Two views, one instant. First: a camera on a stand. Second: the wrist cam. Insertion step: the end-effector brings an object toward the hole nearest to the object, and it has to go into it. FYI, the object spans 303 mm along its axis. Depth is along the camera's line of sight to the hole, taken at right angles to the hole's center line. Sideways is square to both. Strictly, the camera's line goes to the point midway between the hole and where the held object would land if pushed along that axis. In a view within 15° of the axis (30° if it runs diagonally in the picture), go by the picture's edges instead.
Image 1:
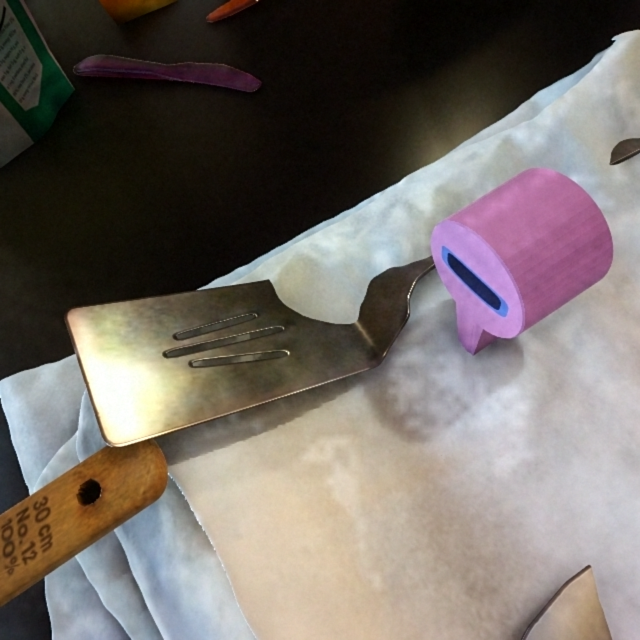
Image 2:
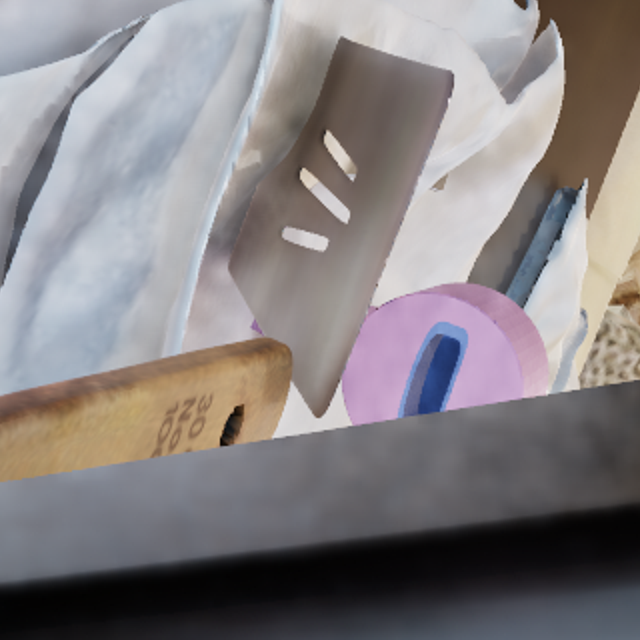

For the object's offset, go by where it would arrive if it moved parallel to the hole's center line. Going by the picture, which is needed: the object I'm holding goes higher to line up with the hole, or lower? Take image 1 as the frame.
lower

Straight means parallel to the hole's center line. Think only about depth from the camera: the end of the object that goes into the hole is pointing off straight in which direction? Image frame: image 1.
Toward the camera

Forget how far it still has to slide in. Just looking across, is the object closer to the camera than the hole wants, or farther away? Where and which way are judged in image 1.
farther away
